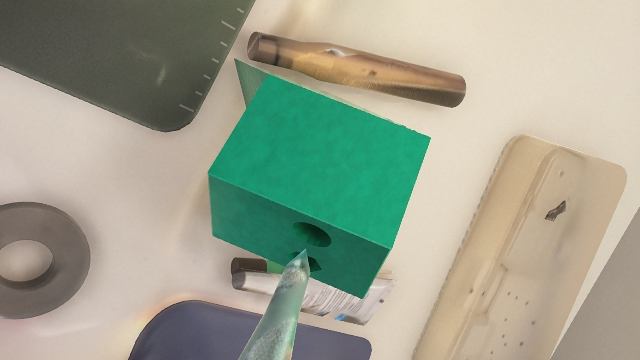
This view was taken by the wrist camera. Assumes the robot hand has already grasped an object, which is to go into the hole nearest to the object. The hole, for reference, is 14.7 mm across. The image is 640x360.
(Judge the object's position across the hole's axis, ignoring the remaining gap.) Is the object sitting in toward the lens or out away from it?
in

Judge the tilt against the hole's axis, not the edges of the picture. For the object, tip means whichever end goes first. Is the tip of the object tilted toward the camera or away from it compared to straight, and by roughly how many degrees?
Away from the camera, 11°

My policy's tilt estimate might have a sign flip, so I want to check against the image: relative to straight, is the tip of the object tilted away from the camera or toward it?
The tip is tilted away from the camera.

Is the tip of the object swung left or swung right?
It's swung left.

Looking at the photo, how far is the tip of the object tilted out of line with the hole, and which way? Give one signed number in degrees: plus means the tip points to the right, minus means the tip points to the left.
-4°
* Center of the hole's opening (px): (311, 234)
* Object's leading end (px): (305, 248)
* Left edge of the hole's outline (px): (291, 225)
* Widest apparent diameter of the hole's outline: 43 px
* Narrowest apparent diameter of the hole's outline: 19 px
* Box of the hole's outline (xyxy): [291, 222, 331, 247]
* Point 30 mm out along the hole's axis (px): (276, 312)
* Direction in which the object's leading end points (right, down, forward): [0.26, -0.69, 0.68]
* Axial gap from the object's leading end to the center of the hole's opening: 8 mm
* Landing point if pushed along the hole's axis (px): (314, 228)
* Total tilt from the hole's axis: 11°
